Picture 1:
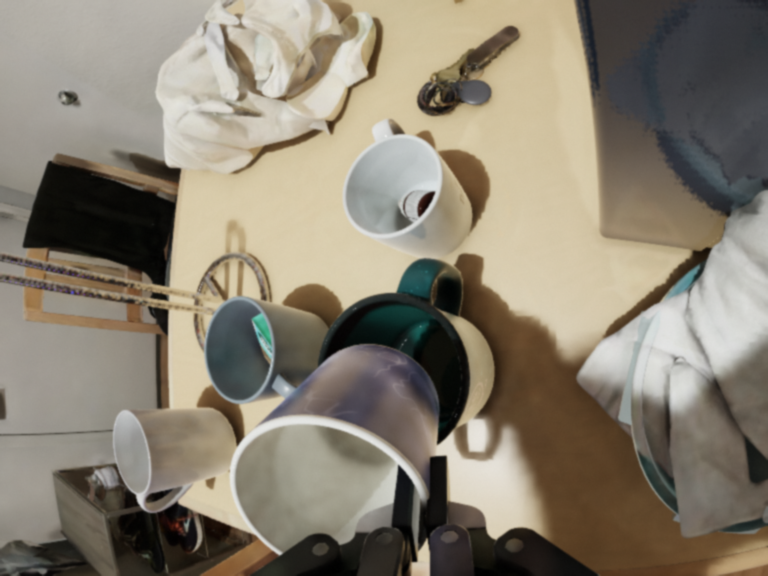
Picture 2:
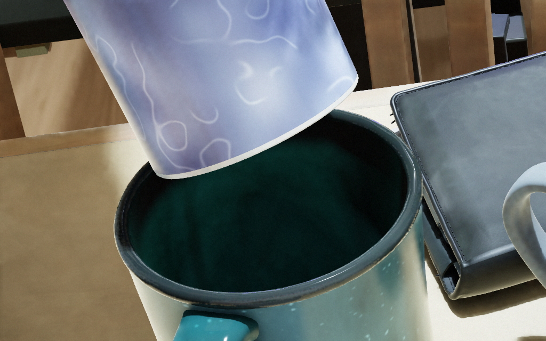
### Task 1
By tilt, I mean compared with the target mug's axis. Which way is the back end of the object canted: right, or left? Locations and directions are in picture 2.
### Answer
It's canted left.

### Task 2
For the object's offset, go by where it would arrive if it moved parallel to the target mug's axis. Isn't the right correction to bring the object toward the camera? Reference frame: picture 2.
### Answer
Yes

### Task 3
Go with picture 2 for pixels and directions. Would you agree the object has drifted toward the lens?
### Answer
No

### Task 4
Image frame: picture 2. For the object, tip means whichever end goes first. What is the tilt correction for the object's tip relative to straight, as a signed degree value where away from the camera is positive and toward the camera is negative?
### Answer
+20.8°

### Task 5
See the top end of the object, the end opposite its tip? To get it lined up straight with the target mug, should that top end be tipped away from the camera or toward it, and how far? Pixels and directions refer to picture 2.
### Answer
Toward the camera, 20.8 degrees.

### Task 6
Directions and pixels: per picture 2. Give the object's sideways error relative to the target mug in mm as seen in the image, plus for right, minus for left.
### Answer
+2 mm

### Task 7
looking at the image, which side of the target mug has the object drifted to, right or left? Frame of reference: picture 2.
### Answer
right
